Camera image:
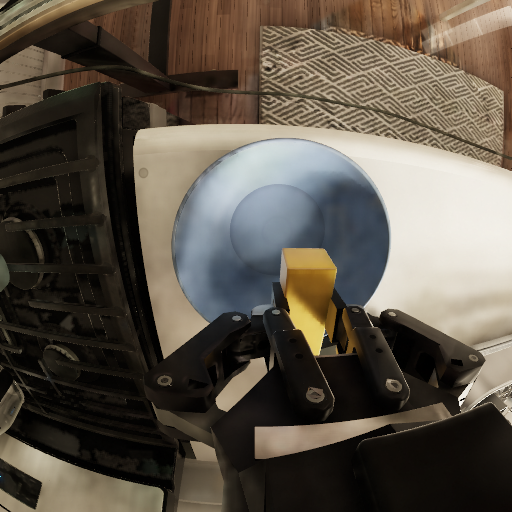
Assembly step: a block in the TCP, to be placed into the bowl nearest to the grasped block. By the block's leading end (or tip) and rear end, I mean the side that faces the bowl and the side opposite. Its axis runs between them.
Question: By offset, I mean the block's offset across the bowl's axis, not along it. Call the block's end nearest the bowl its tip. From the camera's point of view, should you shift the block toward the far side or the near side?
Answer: The near side

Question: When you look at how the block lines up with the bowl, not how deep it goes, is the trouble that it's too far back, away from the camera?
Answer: Yes

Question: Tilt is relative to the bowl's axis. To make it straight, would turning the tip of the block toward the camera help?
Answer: No

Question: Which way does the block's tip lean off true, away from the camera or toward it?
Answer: Toward

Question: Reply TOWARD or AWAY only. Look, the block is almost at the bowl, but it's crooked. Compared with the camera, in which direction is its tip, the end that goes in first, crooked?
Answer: TOWARD
